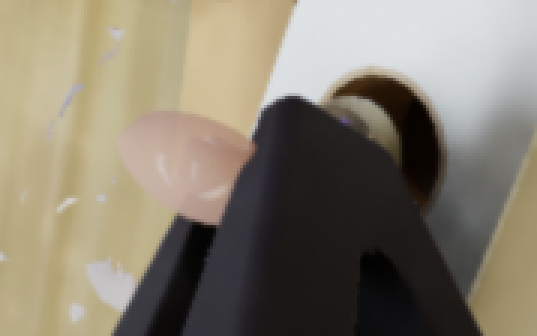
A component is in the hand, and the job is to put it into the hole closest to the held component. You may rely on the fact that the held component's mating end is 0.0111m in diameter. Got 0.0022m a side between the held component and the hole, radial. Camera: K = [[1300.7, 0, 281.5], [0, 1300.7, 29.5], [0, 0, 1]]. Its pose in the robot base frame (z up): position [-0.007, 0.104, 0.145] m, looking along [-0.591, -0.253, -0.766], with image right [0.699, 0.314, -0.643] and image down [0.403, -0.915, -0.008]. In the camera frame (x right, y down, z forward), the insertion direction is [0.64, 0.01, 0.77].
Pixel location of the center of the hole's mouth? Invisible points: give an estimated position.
[374, 151]

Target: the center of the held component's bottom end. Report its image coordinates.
[354, 153]

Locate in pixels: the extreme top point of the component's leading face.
[348, 96]

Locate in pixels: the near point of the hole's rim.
[439, 144]

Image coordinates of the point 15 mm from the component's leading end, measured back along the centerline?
[262, 162]

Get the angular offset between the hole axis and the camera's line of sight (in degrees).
36 deg

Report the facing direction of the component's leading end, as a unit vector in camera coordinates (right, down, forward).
[0.60, 0.02, 0.80]

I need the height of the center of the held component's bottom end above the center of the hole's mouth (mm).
3.9 mm

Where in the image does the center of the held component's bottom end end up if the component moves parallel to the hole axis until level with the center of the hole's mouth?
[377, 151]

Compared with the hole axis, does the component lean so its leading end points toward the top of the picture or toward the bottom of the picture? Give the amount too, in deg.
0 deg

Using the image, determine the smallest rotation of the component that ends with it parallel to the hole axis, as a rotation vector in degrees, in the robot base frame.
[2, -3, 0]

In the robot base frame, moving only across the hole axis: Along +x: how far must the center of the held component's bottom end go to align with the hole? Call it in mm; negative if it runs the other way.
-0.3

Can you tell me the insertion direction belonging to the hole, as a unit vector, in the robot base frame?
[0.00, 0.00, -1.00]

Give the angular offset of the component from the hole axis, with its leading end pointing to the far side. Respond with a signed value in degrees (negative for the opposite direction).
4
